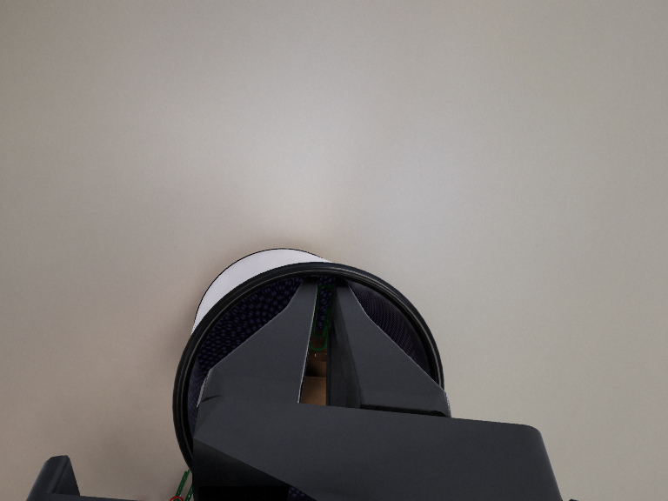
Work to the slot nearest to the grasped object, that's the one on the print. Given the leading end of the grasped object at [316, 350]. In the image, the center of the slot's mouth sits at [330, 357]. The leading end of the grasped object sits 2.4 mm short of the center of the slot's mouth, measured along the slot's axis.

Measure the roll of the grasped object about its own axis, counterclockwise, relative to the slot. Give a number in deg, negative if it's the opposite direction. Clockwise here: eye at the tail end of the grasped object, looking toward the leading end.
-7
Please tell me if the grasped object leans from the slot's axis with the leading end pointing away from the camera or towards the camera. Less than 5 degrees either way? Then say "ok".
ok
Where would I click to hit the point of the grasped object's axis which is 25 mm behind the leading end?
[324, 289]
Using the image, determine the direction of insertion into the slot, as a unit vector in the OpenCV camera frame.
[-0.10, 0.91, 0.39]
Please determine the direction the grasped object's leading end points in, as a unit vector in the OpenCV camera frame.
[-0.12, 0.91, 0.40]
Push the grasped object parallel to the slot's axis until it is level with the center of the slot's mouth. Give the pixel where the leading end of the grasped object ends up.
[315, 356]
